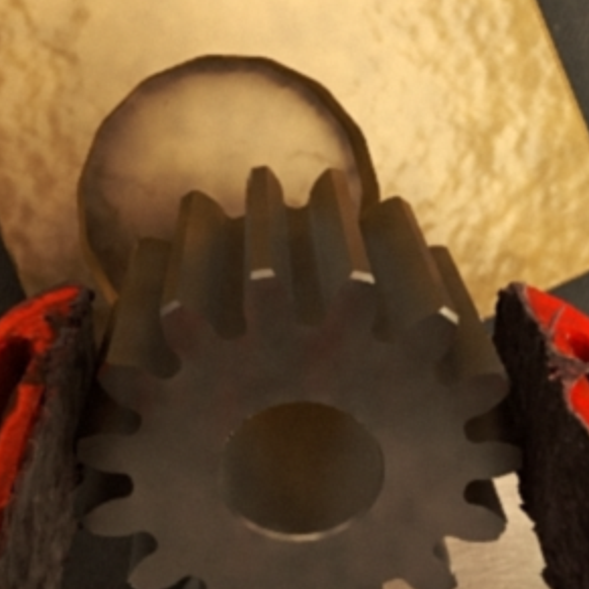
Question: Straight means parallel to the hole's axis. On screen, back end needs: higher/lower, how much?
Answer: Higher, 19.0°

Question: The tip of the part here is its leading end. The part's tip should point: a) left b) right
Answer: a

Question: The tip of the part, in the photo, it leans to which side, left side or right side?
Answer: right

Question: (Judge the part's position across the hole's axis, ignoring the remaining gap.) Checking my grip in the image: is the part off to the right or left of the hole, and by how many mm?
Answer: Right, 5.2 mm

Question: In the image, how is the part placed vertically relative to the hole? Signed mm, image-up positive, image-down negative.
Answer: -12.8 mm

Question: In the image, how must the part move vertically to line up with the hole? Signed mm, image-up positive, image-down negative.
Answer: +12.8 mm

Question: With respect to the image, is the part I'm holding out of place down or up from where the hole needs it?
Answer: down
